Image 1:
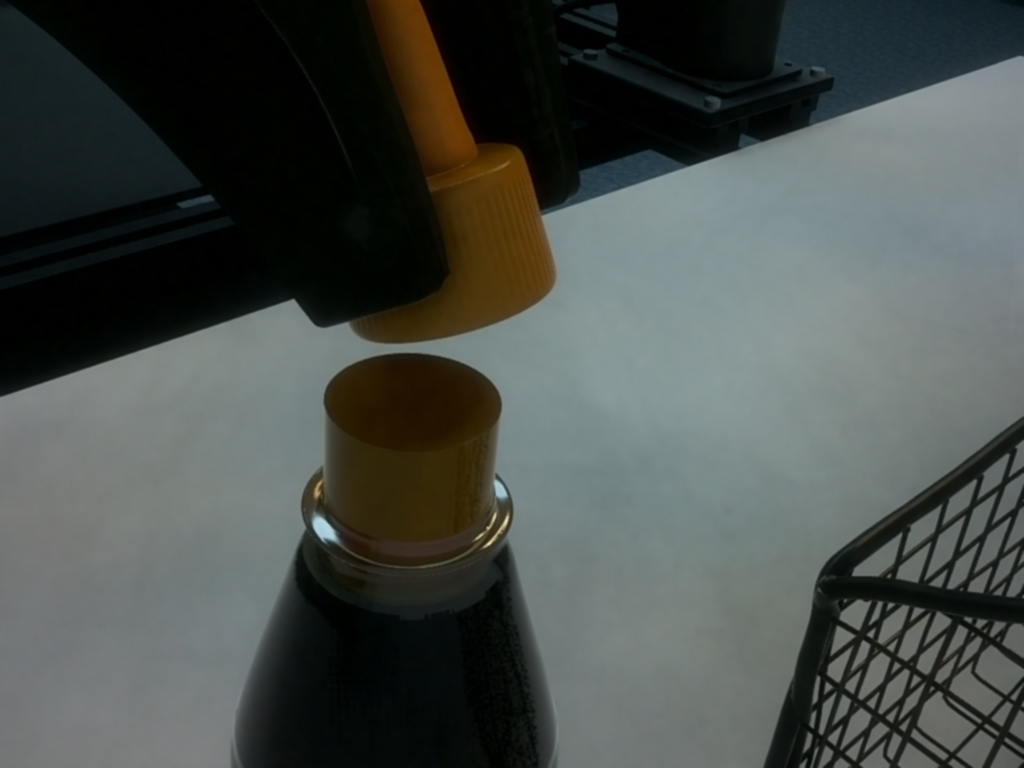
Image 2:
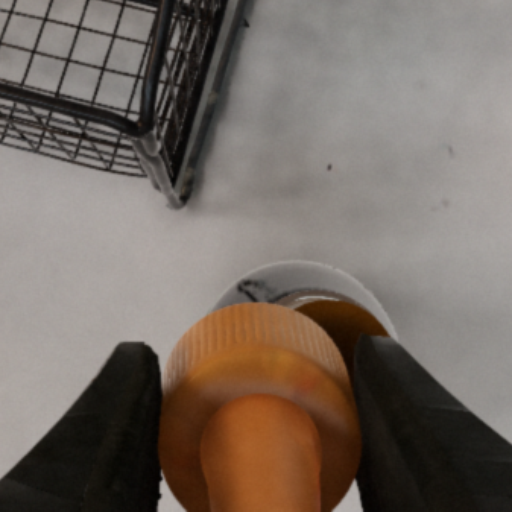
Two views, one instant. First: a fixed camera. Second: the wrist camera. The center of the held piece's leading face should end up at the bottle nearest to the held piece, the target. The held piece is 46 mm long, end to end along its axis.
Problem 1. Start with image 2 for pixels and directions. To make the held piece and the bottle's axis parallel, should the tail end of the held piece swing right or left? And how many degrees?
0°

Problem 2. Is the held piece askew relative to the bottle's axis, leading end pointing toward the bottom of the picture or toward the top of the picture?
Up

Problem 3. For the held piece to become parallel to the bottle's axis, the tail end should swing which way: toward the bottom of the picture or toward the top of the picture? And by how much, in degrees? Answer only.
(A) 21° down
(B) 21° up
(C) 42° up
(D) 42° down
B

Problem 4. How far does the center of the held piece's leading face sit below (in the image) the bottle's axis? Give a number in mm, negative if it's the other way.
3.2

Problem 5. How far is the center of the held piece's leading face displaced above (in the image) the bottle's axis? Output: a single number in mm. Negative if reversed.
-3.2

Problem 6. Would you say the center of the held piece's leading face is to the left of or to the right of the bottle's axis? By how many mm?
14.0 mm left

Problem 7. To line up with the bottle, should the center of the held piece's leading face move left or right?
Right
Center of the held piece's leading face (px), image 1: (453, 301)
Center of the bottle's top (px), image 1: (413, 399)
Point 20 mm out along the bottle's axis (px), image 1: (419, 274)
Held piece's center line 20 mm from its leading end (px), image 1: (419, 170)
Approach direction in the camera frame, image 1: [-0.08, 0.84, 0.54]
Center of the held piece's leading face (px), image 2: (254, 390)
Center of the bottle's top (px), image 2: (330, 369)
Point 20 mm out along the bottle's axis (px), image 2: (346, 372)
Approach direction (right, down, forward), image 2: [0.00, 0.22, 0.98]
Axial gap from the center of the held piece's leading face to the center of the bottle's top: 8.7 mm
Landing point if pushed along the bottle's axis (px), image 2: (253, 388)
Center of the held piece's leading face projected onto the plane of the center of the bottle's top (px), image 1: (450, 352)
